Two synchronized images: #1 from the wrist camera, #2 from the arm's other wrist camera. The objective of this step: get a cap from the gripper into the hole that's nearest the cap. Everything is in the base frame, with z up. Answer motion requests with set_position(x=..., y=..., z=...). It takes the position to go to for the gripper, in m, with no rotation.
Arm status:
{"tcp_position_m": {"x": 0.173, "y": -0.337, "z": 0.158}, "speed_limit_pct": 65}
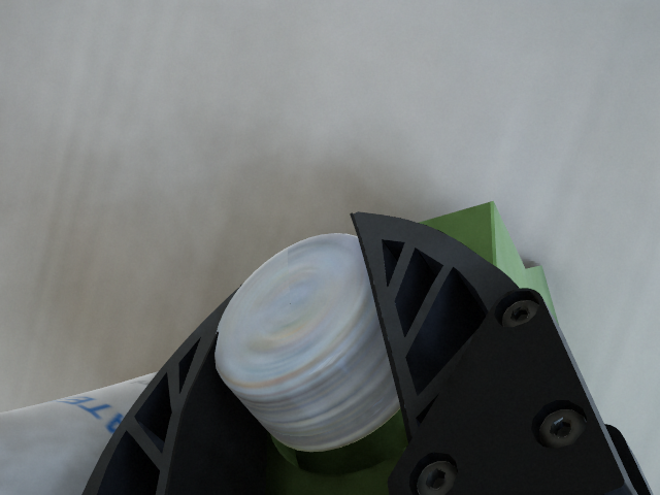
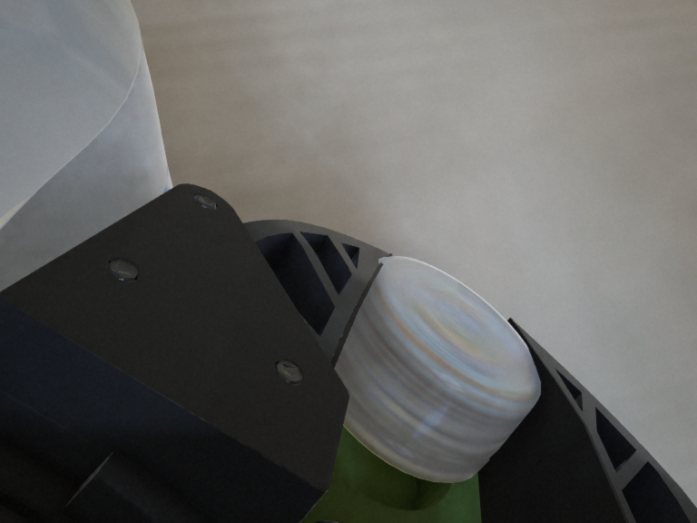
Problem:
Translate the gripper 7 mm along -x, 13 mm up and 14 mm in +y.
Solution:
set_position(x=0.166, y=-0.323, z=0.171)
